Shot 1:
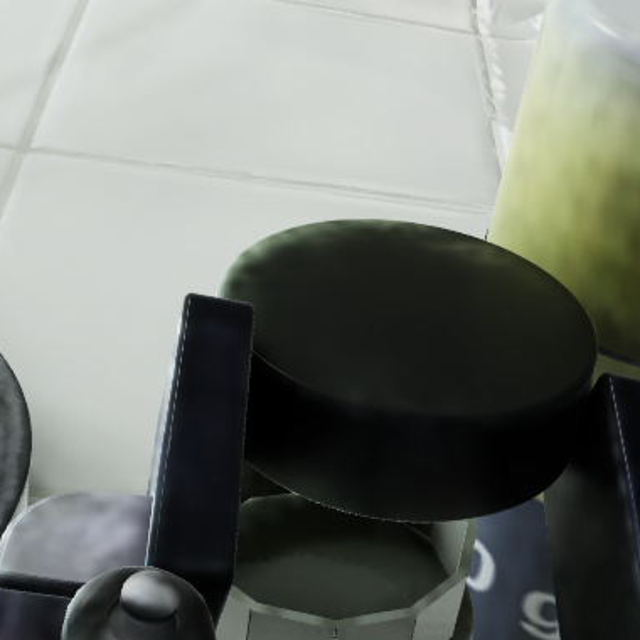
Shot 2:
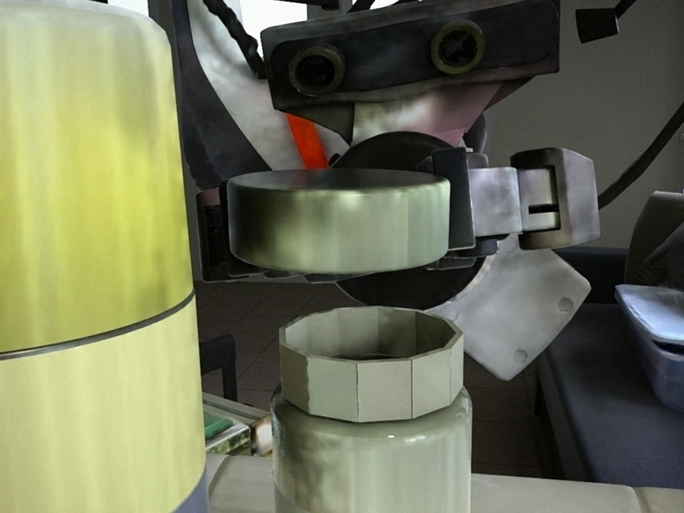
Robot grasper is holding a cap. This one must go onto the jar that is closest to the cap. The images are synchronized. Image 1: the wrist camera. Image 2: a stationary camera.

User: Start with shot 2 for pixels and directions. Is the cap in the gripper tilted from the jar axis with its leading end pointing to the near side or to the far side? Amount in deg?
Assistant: far side, 2°
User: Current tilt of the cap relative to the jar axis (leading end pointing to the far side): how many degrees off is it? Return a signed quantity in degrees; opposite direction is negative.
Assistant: 2
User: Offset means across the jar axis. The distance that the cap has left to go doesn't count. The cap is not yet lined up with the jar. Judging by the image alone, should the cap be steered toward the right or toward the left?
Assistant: Toward the right
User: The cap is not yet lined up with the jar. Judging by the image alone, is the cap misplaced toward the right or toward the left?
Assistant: Toward the left
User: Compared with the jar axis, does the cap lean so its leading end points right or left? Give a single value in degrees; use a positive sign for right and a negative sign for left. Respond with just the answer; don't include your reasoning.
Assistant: -1
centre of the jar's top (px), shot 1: (331, 516)
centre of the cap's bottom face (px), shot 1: (396, 407)
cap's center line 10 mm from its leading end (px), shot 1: (407, 339)
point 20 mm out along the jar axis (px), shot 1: (352, 391)
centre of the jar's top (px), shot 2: (368, 330)
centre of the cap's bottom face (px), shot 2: (338, 248)
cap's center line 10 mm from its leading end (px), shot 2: (338, 199)
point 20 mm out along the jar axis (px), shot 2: (366, 236)
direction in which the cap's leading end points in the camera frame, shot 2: [0.00, 0.97, 0.22]
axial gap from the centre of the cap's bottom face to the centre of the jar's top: 17.6 mm
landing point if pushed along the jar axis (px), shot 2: (340, 331)
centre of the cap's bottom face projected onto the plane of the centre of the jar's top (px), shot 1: (375, 515)
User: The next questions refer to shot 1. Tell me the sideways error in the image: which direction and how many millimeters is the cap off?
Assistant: Right, 5.5 mm
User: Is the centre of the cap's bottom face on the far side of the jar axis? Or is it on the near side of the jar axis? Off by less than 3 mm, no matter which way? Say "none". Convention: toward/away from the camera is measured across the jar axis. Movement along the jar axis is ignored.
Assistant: none
